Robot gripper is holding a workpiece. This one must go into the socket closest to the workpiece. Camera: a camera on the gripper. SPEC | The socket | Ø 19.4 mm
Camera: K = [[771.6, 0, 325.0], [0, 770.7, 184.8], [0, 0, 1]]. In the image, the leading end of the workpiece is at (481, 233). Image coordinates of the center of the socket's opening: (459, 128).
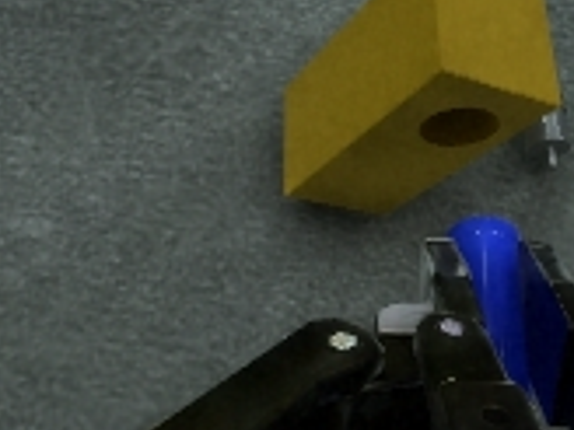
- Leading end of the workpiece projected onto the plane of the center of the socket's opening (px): (471, 140)
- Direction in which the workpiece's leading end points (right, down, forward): [0.05, -0.83, 0.55]
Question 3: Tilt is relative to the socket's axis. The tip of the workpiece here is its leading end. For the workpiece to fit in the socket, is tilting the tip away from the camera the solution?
No
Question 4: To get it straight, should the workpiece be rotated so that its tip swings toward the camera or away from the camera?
Toward the camera
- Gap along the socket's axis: 24.7 mm
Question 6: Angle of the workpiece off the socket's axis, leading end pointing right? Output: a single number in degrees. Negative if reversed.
2
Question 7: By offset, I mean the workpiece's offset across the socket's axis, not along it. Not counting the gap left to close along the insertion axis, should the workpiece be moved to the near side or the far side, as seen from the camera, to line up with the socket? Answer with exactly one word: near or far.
near
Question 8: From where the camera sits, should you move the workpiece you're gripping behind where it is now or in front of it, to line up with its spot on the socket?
In front
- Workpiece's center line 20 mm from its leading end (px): (487, 312)
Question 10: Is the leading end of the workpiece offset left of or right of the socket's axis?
Right
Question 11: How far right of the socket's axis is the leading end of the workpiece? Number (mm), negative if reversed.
2.7
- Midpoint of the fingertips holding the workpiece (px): (485, 282)
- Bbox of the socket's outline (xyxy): [418, 107, 499, 146]
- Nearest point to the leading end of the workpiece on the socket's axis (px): (468, 224)
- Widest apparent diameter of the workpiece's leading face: 75 px
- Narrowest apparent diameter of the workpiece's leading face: 37 px
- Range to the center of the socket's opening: 18.8 cm
